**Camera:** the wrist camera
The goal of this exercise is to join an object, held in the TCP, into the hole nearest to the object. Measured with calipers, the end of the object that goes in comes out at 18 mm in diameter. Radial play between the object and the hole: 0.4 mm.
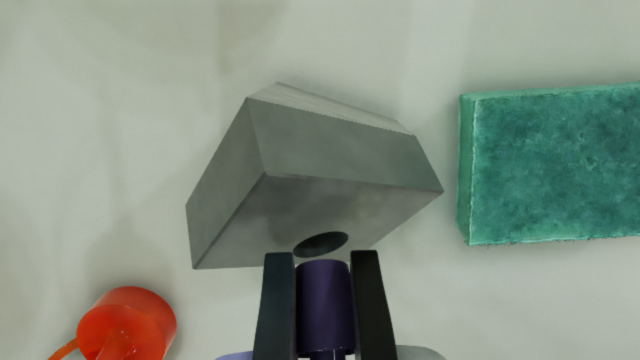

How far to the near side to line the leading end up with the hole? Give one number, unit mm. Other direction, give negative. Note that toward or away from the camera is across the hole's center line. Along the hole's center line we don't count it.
-9.7

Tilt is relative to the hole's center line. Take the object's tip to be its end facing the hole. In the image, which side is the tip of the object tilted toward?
Right

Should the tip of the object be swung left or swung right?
It should be swung left.

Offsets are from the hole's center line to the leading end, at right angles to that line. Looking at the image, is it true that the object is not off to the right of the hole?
Yes

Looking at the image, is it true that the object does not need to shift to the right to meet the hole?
No

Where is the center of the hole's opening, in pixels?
(320, 245)

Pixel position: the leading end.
(321, 267)

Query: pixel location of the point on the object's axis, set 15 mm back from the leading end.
(325, 321)

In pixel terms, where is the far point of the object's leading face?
(324, 274)

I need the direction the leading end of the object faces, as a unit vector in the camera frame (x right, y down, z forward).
[-0.06, -0.86, 0.50]

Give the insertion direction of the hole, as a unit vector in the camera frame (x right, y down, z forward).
[-0.27, -0.82, 0.50]

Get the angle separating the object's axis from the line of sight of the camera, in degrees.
73°

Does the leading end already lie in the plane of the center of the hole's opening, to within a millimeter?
No

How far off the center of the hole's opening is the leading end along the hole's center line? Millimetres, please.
10.2 mm

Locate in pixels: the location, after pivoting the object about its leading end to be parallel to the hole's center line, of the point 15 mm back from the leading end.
(336, 319)

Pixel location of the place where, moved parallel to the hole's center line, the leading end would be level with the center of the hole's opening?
(312, 235)
